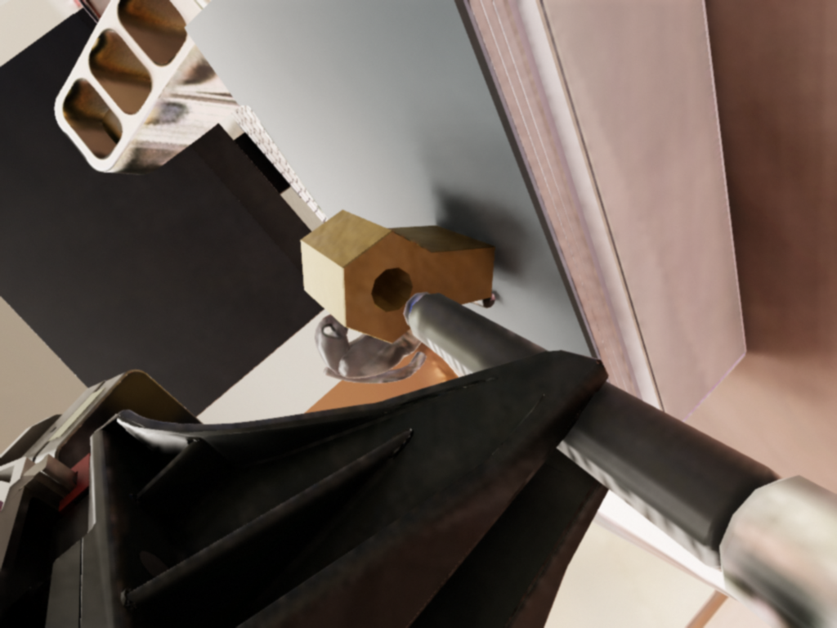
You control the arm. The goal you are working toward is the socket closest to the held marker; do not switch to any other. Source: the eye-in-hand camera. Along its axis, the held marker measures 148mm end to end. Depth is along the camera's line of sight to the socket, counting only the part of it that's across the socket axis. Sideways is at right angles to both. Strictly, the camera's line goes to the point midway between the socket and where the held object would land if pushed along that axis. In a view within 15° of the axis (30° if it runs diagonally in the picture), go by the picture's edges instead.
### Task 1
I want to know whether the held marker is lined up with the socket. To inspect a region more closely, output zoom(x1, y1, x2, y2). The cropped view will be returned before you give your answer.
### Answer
zoom(340, 170, 630, 460)
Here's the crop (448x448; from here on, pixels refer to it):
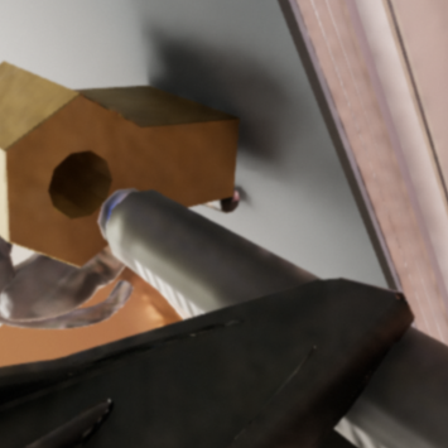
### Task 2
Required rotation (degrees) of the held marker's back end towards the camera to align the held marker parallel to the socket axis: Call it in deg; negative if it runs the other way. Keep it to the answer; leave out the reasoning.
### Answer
-9
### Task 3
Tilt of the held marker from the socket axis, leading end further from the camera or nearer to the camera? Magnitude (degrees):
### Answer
Further, 9°
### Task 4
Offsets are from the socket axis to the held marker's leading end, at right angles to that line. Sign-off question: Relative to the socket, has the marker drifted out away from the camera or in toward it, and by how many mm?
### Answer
In toward the camera, 2.9 mm
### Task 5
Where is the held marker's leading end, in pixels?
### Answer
(123, 215)
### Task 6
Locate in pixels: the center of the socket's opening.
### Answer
(80, 185)
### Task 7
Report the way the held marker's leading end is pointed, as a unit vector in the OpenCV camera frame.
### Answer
[-0.40, -0.27, 0.88]
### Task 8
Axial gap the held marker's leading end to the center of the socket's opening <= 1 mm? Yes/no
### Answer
No
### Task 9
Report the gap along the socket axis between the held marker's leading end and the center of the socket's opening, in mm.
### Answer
24.0 mm
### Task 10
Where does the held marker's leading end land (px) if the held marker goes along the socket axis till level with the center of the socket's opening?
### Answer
(70, 181)
